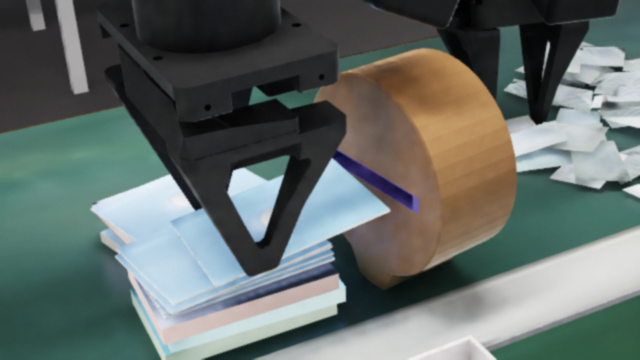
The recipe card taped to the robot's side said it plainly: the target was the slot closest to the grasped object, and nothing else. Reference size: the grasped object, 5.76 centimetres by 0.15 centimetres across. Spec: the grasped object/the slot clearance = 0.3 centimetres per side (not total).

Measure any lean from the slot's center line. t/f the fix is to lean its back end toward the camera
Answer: true
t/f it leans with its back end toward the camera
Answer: false
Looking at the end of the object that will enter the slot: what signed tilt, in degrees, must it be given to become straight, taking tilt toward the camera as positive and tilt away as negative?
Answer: -11°
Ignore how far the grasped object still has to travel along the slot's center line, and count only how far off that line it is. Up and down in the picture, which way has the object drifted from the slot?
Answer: Down
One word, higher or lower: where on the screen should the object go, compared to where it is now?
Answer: higher
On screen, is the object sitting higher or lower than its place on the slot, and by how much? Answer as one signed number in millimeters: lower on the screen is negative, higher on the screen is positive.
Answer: -1 mm
